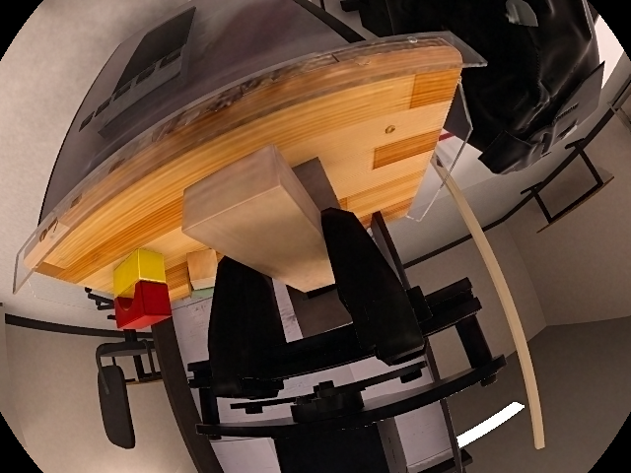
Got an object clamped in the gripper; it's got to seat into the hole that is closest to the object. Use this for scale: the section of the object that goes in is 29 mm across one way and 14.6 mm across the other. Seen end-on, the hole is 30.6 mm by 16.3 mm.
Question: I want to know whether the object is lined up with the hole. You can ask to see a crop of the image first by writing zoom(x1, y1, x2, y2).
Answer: zoom(190, 160, 390, 360)
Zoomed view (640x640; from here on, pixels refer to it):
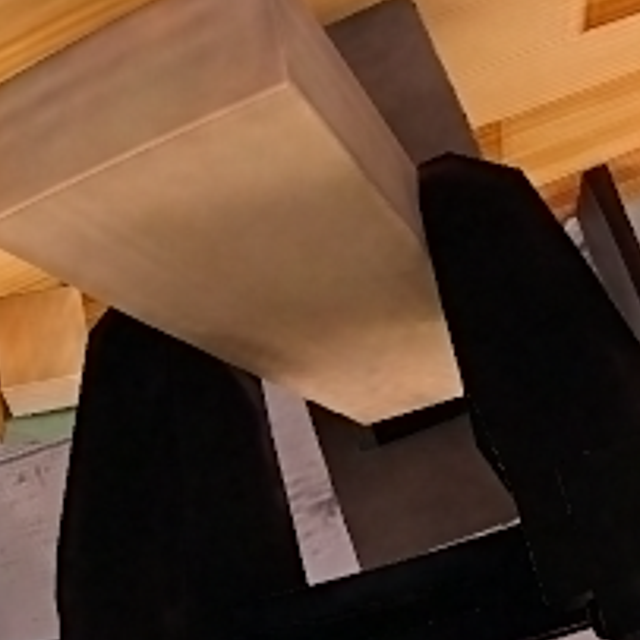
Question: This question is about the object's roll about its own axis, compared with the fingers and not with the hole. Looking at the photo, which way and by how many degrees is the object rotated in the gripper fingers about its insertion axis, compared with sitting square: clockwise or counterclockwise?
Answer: clockwise, 3°
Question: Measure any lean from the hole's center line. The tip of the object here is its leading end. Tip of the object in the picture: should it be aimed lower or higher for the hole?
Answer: higher
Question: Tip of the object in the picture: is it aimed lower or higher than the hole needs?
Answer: lower
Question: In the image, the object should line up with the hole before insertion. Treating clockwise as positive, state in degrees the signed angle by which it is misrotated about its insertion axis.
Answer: +5°
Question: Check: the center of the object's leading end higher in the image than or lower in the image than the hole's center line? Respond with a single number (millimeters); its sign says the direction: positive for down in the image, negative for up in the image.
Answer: -2.5
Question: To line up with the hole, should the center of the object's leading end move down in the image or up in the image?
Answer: Down
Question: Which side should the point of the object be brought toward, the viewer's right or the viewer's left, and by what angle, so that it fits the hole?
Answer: The viewer's left, 4°
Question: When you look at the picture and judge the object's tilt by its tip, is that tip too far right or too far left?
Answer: The tip is too far right.
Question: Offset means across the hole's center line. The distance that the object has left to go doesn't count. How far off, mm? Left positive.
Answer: -1.6 mm
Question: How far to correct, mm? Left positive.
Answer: 1.6 mm
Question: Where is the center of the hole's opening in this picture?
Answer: (426, 379)
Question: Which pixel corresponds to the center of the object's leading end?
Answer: (433, 363)
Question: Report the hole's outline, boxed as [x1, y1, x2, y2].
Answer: [332, 303, 526, 453]
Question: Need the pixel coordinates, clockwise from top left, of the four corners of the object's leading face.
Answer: (348, 349), (502, 298), (525, 376), (365, 426)
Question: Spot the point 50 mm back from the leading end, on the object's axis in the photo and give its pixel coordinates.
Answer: (317, 274)
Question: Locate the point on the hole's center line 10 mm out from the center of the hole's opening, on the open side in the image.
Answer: (414, 370)
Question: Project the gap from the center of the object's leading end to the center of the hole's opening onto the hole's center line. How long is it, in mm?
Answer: Can't tell exactly from nearly end-on: roughly 0 to 12 mm. A look from the side would settle it.
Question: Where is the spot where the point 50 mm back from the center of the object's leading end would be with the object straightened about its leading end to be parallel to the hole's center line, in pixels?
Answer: (348, 293)
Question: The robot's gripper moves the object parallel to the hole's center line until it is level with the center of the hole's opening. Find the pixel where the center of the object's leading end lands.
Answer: (435, 364)
